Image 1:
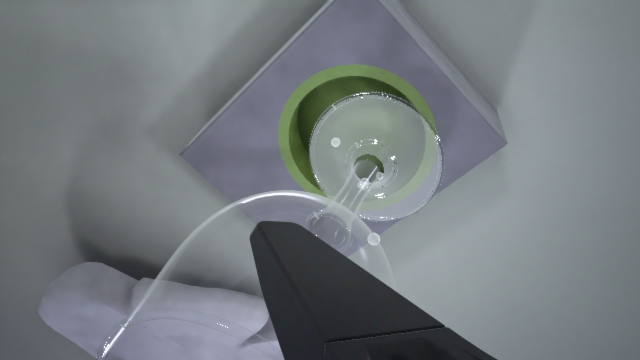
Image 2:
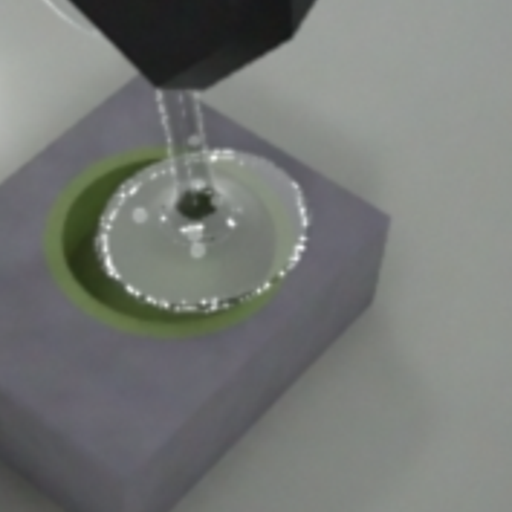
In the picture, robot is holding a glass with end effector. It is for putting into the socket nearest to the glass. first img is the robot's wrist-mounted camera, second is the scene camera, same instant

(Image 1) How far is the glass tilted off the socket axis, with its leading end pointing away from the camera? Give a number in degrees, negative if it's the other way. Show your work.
Leading end at (375, 158)
50 mm back along its center line: (341, 212)
If it were straight, that would be at (364, 225)
The difference has a component of 7.0 px towards the camera
At about 2.57 px/mm, that's 7.0 / 2.57 = 2.7 mm
Its back end leans asin(2.7 / 50) = 3° that way, so its leading end points away from the camera
=> 3
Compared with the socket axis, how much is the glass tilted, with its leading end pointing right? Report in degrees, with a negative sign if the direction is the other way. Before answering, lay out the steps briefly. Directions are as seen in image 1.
Leading end at (375, 158)
50 mm back along its center line: (341, 212)
If it were straight, that would be at (364, 225)
The difference has a component of 24.9 px left
At about 3.06 px/mm, that's 24.9 / 3.06 = 8.1 mm
Its back end leans asin(8.1 / 50) = 9° that way, so its leading end points right
=> 9
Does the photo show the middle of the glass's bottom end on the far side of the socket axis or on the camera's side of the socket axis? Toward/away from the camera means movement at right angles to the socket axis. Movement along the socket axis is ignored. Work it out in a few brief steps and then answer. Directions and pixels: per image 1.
Image 1: leading end at (375, 158), socket at (355, 142)
Image 2: leading end at (203, 233), socket at (169, 236)
Let g be the gap along the axis, d the offset away from image 1's camera, and s the offset to the right in image 1
s ≈ 9.0 mm
In image 1 it looks 4.6 mm out along the axis: 0.42 g + 0.9 d - 0.04 s = 4.6
In image 2 it looks 1.2 mm out along the axis: 0.65 g - 0.76 d - 0.03 s = 1.2
Solving: g = 5.6 mm, d = 2.9 mm
=> far side
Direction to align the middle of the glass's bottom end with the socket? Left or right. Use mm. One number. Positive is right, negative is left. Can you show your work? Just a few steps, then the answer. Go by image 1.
Leading end at (375, 158), socket at (355, 142)
Gap along the axis ≈ 5.6 mm
Pushed straight in, it lands at (375, 152)
Its miss has a component of 21.8 px right
Scale that way ≈ 2.42 px/mm
Offset = 21.8 / 2.42 = 9.0 mm
=> -9.0
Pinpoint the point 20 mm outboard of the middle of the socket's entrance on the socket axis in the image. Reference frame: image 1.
(350, 164)
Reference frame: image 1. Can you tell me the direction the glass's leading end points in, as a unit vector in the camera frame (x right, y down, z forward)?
[0.31, -0.38, 0.87]
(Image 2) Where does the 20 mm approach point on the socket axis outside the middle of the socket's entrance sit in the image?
(170, 185)
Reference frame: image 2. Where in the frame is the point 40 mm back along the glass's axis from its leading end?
(182, 116)
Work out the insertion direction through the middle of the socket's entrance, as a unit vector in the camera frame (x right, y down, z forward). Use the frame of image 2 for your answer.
[-0.02, 0.58, 0.81]
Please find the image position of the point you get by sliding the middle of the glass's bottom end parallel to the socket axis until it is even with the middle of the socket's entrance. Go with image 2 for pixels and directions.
(202, 247)
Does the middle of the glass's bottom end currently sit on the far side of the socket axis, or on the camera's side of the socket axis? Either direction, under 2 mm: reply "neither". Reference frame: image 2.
camera's side
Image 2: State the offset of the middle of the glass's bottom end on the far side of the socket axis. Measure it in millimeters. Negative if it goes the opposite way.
-3.1
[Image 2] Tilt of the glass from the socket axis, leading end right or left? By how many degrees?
right, 9 degrees
